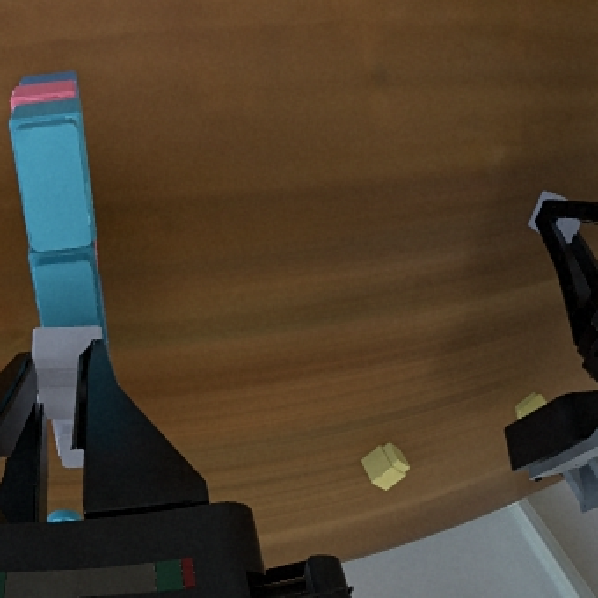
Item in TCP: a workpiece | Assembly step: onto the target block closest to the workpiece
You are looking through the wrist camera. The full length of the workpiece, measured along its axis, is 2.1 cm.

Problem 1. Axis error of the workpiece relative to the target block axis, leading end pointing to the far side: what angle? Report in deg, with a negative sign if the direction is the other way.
-12
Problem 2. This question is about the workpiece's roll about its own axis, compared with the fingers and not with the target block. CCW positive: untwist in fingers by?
+9°
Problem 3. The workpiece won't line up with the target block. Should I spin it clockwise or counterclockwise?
Spin it 4° counterclockwise.
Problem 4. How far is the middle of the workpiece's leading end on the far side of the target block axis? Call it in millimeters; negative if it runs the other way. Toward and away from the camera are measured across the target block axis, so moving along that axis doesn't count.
7.9
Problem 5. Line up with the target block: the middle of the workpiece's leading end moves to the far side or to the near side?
near side
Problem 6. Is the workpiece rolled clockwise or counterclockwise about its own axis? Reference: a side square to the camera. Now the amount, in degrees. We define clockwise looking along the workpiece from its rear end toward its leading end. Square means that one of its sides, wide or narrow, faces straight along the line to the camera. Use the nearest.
3° counterclockwise
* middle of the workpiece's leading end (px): (69, 347)
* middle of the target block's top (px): (69, 314)
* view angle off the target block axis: 36°
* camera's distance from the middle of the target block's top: 18.1 cm
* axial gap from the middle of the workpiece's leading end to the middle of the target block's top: 6.3 mm
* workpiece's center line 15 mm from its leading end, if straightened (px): (69, 380)
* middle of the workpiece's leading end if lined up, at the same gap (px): (69, 327)
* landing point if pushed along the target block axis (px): (69, 334)
